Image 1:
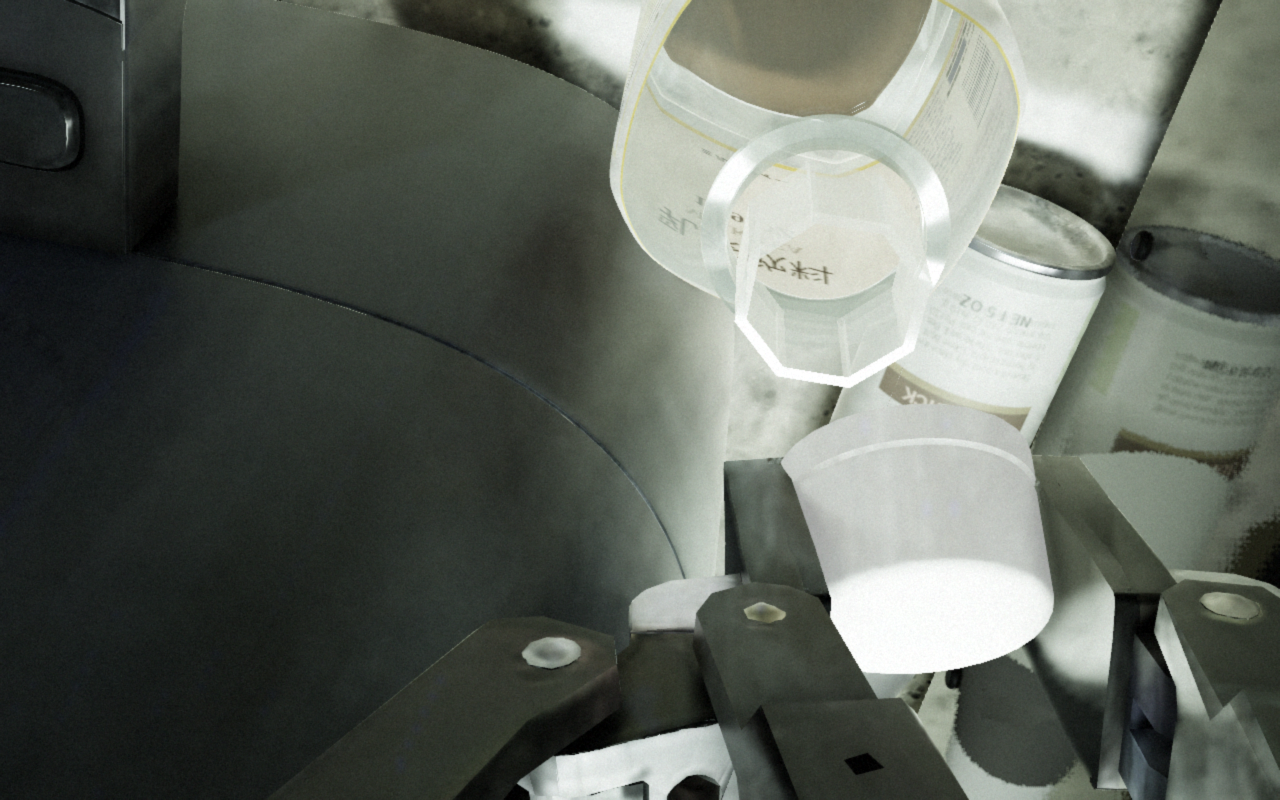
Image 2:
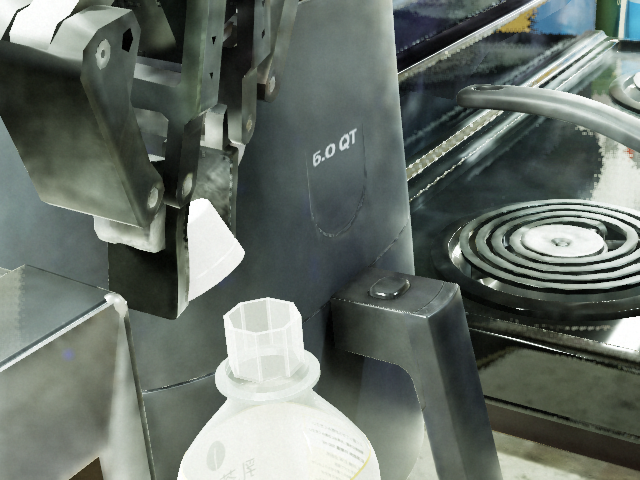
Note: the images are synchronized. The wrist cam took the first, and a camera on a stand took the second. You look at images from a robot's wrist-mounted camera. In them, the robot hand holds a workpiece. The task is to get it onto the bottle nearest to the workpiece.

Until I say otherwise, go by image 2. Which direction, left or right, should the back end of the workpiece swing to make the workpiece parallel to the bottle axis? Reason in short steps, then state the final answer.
Leading end at (203, 278)
10 mm back along its center line: (184, 251)
If it were straight, that would be at (199, 248)
The difference has a component of 15.2 px left
At about 3.44 px/mm, that's 15.2 / 3.44 = 4.4 mm
Its back end leans asin(4.4 / 10) = 26° that way, so its leading end points right
So: right
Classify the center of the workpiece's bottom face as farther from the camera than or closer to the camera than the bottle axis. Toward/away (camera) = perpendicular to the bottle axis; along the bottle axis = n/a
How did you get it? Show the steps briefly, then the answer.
Image 2: leading end at (203, 278), bottle at (261, 315)
Image 1: leading end at (902, 470), bottle at (832, 303)
Let g be the gap along the axis, d the offset away from image 2's camera, and s the offset to the right in image 2
s ≈ -16.1 mm
In image 2 it looks 12.7 mm out along the axis: 0.88 g + 0.47 d + 0.01 s = 12.7
In image 1 it looks 5.9 mm across the axis (right is positive): -0.95 d - 0.31 s = 5.9
Solving: g = 15.1 mm, d = -1.0 mm
So: closer
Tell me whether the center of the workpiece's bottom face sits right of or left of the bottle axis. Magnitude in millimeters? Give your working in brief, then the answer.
Leading end at (203, 278), bottle at (261, 315)
Gap along the axis ≈ 15.2 mm
Pushed straight on, it lands at (209, 323)
Its miss has a component of 53.3 px left
Scale that way ≈ 3.3 px/mm
Offset = 53.3 / 3.3 = 16.2 mm
So: left, 16.2 mm
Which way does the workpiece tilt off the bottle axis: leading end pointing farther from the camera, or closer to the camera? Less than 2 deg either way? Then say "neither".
closer
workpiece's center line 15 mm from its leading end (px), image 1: (917, 588)
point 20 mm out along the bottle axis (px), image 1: (841, 383)
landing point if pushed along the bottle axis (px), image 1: (891, 405)
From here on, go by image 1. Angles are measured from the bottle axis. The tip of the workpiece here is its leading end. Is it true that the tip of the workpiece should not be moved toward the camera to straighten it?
Yes
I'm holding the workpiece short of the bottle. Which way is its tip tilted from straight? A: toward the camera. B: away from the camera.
A
